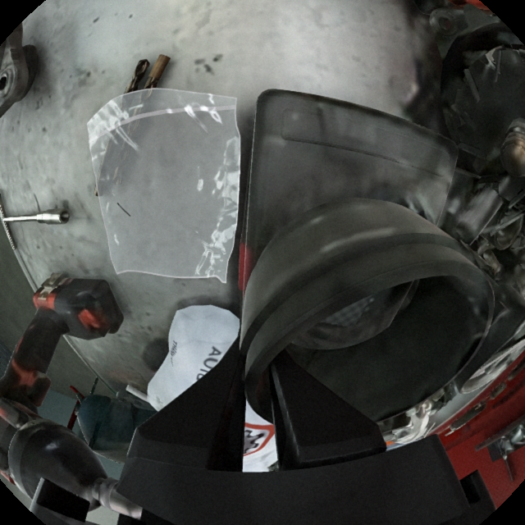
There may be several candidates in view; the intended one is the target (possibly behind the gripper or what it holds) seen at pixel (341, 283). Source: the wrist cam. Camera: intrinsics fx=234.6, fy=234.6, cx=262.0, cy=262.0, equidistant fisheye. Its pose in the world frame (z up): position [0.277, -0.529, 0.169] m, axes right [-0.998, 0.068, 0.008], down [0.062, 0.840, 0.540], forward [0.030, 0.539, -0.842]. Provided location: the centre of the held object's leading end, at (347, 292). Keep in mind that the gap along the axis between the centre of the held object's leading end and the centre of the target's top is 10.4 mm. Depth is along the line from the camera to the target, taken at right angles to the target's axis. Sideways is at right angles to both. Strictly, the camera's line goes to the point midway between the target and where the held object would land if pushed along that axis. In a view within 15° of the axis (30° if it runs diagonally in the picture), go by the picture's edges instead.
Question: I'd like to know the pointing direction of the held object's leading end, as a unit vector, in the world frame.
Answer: [0.00, 0.05, -1.00]
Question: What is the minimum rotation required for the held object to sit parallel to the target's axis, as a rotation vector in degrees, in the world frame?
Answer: [-3, 0, 0]
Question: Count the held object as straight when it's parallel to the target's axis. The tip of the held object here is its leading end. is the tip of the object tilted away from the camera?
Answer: yes
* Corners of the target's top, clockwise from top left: (265, 93), (460, 148), (363, 366), (244, 368)
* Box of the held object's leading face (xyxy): [250, 198, 427, 353]
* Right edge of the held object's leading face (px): (426, 251)
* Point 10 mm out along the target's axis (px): (346, 293)
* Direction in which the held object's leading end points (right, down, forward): [0.00, -0.50, 0.87]
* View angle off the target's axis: 42°
